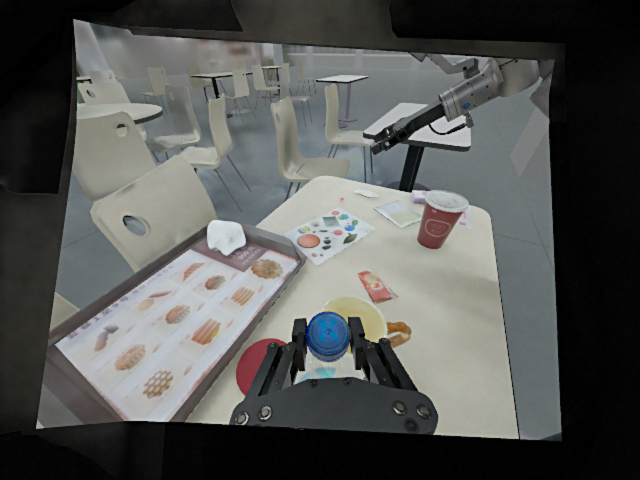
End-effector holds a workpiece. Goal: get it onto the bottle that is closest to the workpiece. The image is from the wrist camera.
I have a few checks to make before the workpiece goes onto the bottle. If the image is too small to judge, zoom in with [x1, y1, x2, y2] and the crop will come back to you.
[280, 280, 400, 400]
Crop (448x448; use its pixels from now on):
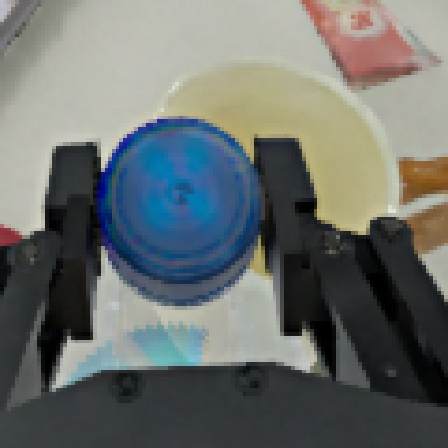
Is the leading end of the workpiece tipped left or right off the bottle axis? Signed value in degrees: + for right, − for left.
1
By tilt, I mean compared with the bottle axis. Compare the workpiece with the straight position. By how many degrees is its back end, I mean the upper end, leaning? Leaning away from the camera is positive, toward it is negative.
-9°
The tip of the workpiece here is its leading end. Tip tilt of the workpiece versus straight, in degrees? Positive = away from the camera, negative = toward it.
+9°
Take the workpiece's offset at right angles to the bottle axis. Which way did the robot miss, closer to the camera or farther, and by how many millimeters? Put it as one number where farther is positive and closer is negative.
+11 mm
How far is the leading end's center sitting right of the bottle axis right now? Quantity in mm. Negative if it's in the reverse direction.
-1
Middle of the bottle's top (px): (178, 306)
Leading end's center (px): (179, 223)
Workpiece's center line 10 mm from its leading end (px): (179, 205)
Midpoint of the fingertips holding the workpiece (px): (177, 165)
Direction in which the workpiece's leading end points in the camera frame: [0.02, 0.67, 0.75]
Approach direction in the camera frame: [-0.01, 0.77, 0.64]
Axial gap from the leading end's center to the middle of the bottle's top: 11 mm
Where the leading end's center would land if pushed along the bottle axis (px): (177, 248)
